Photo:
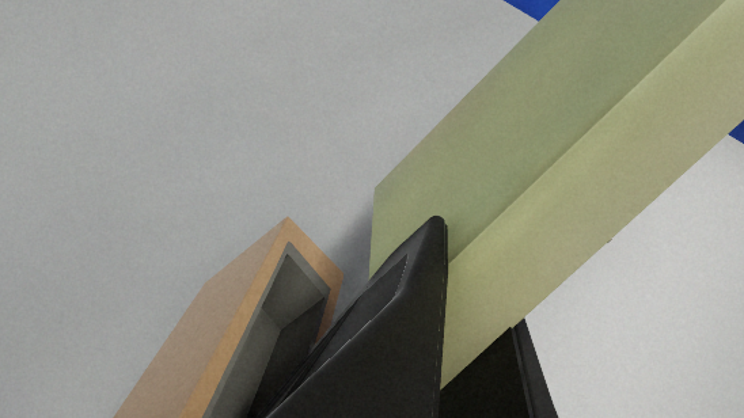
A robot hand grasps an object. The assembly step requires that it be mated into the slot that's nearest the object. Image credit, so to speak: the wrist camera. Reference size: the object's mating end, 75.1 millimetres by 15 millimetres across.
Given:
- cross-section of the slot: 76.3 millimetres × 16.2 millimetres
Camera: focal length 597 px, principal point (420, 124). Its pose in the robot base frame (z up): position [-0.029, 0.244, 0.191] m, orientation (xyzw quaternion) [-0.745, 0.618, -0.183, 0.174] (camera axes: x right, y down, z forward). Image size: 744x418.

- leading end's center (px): (393, 268)
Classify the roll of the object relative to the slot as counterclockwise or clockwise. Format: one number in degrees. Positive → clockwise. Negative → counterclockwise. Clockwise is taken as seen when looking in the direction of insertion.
-1
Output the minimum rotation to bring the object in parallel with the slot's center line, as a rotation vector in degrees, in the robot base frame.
[1, -3, -5]
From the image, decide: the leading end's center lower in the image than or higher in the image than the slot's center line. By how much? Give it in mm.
0 mm
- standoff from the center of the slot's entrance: 33 mm
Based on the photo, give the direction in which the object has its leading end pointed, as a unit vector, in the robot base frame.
[-0.64, 0.59, -0.49]
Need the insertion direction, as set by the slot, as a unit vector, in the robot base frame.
[-0.57, 0.65, -0.50]
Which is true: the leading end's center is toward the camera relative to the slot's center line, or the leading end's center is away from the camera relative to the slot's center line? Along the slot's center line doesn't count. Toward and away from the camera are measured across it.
away
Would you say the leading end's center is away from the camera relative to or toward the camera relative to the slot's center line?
away
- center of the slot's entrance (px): (273, 360)
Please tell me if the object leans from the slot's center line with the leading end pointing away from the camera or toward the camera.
toward
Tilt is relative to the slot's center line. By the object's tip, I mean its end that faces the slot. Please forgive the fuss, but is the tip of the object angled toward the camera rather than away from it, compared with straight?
Yes
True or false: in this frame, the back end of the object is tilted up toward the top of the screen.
True
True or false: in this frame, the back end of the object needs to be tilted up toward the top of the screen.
False
